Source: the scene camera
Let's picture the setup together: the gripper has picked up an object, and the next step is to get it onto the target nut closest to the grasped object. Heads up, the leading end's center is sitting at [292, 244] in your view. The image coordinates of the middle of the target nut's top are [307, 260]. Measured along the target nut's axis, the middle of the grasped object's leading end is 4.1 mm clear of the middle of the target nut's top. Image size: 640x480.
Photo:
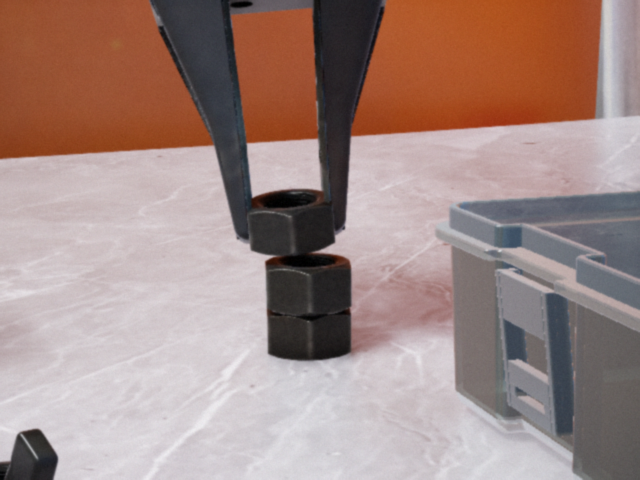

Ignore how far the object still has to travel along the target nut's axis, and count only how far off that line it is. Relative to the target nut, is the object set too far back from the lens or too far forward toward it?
Too far back from the lens, 3.3 mm.
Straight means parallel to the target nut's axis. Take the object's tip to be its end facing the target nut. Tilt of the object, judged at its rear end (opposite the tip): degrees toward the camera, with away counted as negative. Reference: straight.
5.6°
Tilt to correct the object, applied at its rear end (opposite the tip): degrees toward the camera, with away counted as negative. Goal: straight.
-5.6°
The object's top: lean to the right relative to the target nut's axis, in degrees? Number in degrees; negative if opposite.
-4.1
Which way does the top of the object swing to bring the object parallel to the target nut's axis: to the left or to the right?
right
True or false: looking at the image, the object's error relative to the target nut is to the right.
False
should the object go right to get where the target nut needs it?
yes
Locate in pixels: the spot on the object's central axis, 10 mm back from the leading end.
[289, 209]
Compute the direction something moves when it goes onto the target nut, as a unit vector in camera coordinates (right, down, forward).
[0.01, 0.98, 0.19]
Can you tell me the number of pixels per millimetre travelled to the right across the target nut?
3.6
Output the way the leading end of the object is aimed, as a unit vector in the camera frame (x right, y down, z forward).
[0.08, 0.96, 0.28]
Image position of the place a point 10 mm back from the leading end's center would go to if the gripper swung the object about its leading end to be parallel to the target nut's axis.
[291, 208]
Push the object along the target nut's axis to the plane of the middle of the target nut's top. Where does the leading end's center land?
[292, 258]
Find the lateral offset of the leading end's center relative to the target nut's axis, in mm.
5.4
